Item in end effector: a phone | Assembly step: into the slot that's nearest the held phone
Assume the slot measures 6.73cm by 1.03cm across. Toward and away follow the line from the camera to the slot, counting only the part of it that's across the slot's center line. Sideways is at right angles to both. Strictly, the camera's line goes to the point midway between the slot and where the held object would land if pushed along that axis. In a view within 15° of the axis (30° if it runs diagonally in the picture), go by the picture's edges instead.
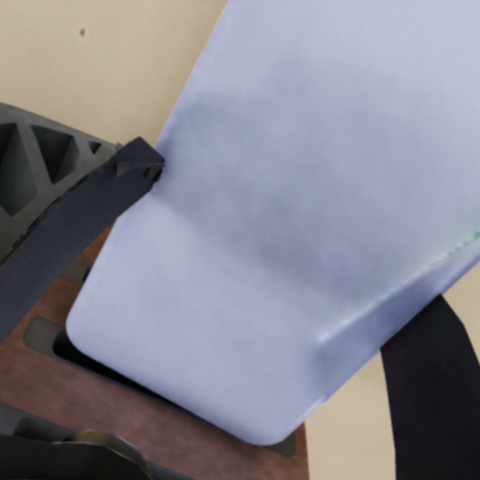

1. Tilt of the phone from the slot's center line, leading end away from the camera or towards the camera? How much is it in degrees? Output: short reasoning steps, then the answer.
If it were straight, the phone would be seen about 47° from end-on
It's seen about 44° from end-on
Its rear end leans 47 - 44 = 3° towards the camera, so its leading end points away from the camera
Final answer: 3° away
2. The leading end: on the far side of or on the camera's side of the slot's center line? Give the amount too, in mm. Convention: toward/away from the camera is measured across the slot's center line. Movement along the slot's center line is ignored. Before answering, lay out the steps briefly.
Leading end at [167, 390], slot at [167, 388]
Gap along the axis ≈ 1.8 mm
Pushed straight in, it lands at [164, 394]
Its miss has a component of 6.4 px towards the camera
Scale that way ≈ 2.51 px/mm
Offset = 6.4 / 2.51 = 2.5 mm
Final answer: 2.5 mm to the camera's side
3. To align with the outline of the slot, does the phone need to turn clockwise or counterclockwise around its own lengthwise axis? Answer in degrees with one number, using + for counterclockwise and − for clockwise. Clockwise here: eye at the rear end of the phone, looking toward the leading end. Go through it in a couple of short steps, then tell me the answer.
Across its leading end, its midline runs from [73, 338] to [257, 439]
Matched to the slot, that would run from [69, 346] to [258, 430]
So it's rolled about 6° clockwise
Final answer: 6
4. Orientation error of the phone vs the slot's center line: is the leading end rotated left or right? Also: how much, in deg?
2° left
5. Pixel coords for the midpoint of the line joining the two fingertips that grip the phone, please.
[282, 234]
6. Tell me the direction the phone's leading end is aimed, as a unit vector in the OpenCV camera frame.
[-0.45, 0.66, 0.60]
